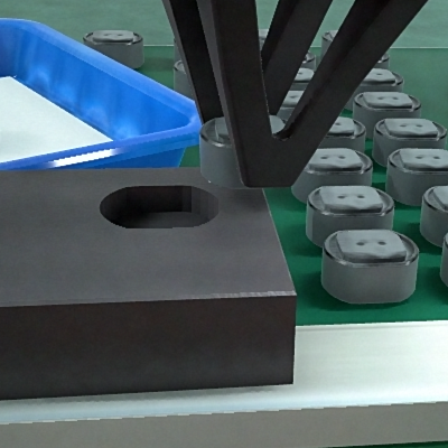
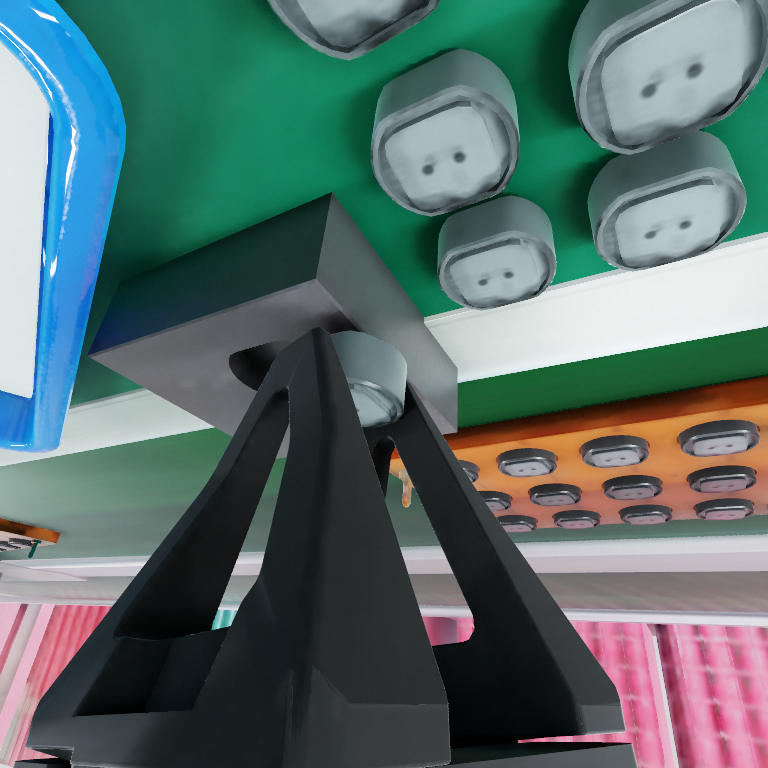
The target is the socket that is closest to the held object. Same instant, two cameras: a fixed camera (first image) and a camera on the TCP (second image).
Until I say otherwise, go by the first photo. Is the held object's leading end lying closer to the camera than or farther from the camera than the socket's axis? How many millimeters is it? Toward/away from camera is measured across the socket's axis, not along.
farther, 9.1 mm
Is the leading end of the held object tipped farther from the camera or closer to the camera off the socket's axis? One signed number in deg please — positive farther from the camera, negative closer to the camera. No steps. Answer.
+0.8
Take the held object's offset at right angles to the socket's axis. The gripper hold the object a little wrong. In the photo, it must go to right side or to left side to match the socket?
Left side
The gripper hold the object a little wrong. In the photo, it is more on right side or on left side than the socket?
Right side
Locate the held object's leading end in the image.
(250, 173)
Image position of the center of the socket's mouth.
(160, 205)
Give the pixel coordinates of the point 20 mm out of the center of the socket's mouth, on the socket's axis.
(158, 135)
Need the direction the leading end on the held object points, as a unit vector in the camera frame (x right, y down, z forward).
[-0.03, 0.86, 0.51]
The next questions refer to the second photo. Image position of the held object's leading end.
(349, 360)
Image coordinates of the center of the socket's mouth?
(288, 373)
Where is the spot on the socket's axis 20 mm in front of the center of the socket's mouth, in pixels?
(275, 439)
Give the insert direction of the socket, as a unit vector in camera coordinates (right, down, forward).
[0.08, -0.86, 0.50]
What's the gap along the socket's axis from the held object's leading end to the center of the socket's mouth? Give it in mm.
6.0 mm
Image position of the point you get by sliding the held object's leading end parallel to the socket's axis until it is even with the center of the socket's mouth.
(352, 340)
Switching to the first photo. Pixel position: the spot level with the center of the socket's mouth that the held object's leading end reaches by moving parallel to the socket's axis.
(250, 193)
